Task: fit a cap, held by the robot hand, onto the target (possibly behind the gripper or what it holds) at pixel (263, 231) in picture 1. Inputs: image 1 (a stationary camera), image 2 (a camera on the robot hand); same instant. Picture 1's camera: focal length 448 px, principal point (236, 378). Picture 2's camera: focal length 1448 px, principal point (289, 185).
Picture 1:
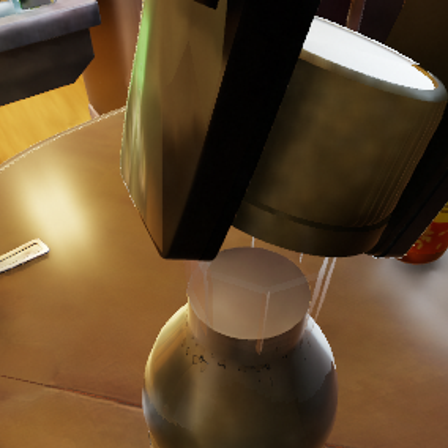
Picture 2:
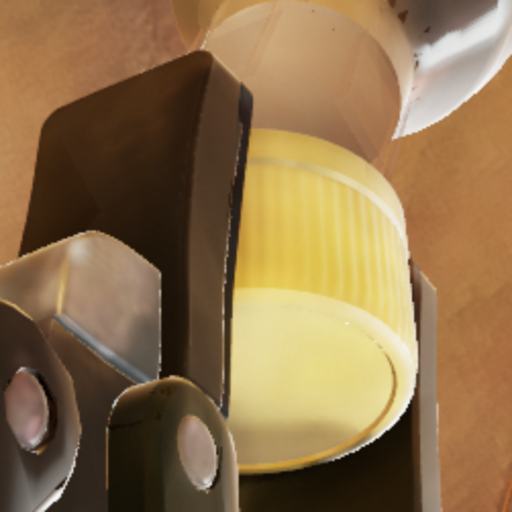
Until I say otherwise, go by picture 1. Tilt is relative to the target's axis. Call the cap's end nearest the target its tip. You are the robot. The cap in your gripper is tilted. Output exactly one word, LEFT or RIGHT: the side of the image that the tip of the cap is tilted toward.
LEFT
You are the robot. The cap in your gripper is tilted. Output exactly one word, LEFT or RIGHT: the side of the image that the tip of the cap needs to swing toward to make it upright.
RIGHT
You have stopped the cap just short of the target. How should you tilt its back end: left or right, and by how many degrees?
Left, 12.7°
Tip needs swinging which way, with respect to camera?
Away from the camera.
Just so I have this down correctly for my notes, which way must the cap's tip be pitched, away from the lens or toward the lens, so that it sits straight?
Away
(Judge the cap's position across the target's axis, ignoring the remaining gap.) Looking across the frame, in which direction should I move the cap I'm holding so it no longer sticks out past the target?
To the left.
